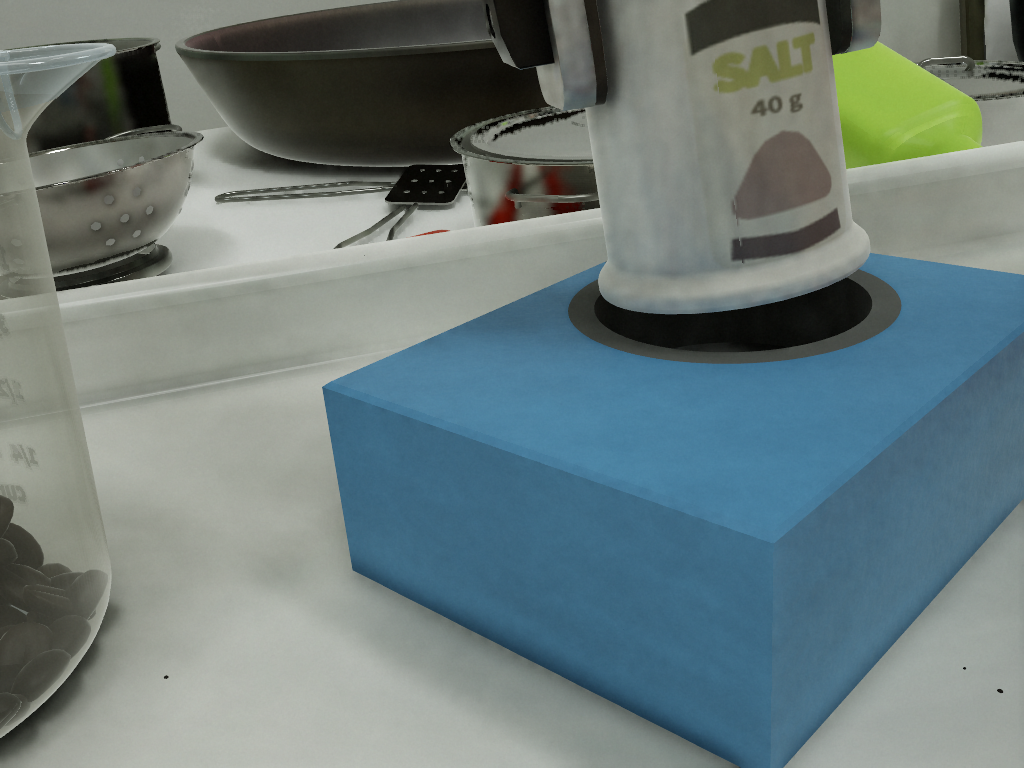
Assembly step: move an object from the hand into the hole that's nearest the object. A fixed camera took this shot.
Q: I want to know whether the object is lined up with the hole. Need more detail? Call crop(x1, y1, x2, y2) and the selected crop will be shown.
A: crop(520, 0, 990, 470)
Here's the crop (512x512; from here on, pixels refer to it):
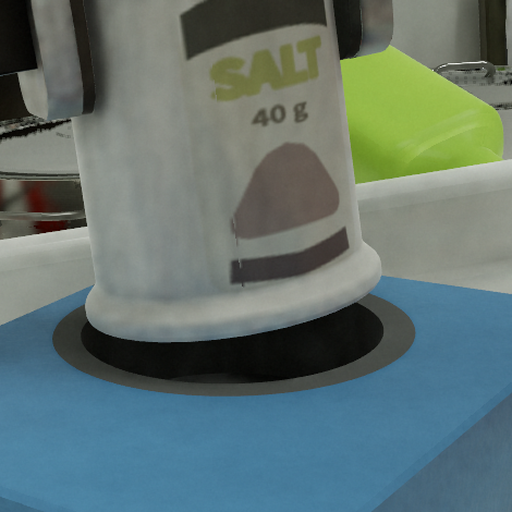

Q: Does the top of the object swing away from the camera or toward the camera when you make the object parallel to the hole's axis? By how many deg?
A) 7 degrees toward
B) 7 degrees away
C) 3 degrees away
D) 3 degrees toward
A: D

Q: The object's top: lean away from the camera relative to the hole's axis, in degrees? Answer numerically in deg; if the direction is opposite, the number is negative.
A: +3

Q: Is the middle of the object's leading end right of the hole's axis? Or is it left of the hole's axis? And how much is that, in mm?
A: 0 mm

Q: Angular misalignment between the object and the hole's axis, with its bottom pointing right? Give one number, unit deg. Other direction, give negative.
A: +7

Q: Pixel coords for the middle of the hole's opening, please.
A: (228, 327)

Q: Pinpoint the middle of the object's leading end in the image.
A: (230, 296)

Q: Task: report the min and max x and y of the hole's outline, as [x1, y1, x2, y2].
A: [81, 283, 383, 383]

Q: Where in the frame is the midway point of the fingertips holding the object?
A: (203, 82)

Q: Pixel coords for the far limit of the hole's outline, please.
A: (228, 283)

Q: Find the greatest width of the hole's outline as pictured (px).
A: 301

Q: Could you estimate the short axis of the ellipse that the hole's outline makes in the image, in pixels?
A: 100

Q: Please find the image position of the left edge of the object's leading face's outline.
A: (88, 317)

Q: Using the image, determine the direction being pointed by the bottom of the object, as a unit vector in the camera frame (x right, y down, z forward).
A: [0.20, 0.92, 0.33]

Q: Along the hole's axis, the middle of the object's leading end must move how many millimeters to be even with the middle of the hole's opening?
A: 5 mm
